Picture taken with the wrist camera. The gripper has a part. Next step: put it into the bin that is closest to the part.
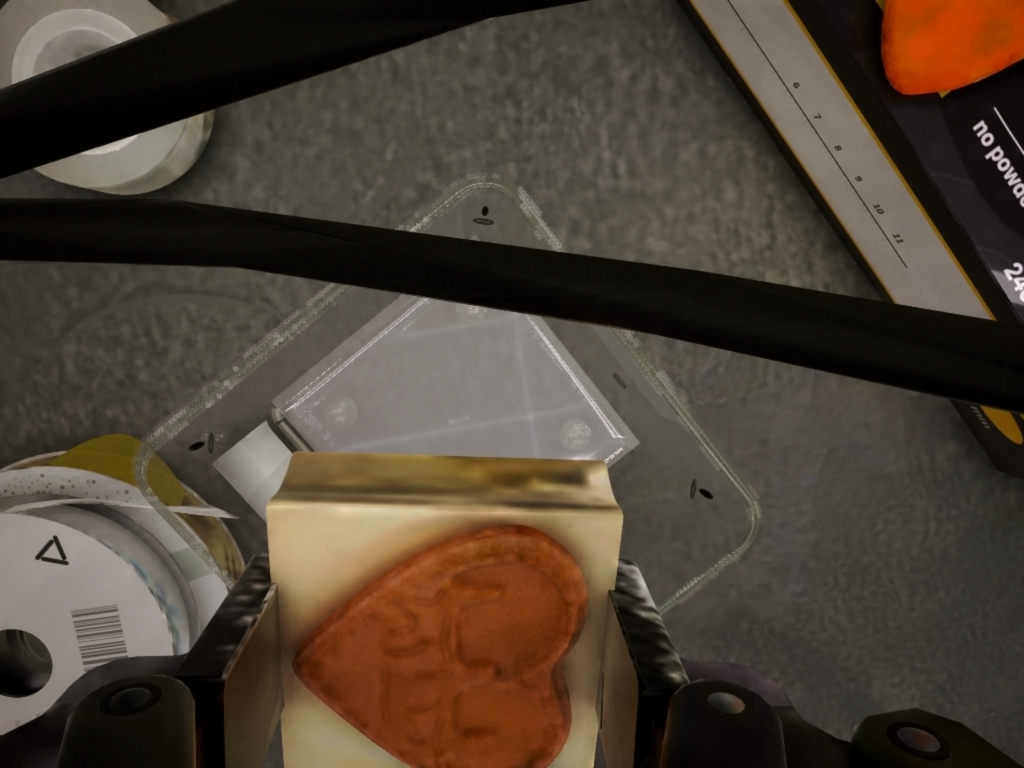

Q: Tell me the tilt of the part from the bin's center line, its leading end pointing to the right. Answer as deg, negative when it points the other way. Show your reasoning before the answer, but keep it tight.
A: Leading end at (447, 585)
20 mm back along its center line: (442, 666)
If it were straight, that would be at (444, 641)
The difference has a component of 0.7 px to the left
At about 6.72 px/mm, that's 0.7 / 6.72 = 0.1 mm
Its back end leans asin(0.1 / 20) = 0° that way
=> 0

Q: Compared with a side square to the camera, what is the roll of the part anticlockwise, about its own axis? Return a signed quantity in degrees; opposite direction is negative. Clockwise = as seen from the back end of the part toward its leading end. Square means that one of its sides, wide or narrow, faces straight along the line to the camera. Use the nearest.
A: 2

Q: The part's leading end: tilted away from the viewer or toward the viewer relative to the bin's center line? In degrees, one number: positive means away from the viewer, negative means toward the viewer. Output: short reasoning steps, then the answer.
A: If it were straight, the part would be seen about 24° from end-on
It's seen about 36° from end-on
Its back end leans 36 - 24 = 12° away from the viewer, so its leading end points toward the viewer
=> -12

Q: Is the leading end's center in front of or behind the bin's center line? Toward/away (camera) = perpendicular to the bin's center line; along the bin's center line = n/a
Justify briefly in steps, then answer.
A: Leading end at (447, 585), bin at (457, 498)
Gap along the axis ≈ 29.6 mm
Pushed straight in, it lands at (451, 528)
Its miss has a component of 30.6 px away from the viewer
Scale that way ≈ 4.54 px/mm
Offset = 30.6 / 4.54 = 6.7 mm
=> behind
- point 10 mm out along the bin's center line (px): (456, 513)
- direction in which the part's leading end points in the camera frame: [-0.04, -0.36, 0.93]
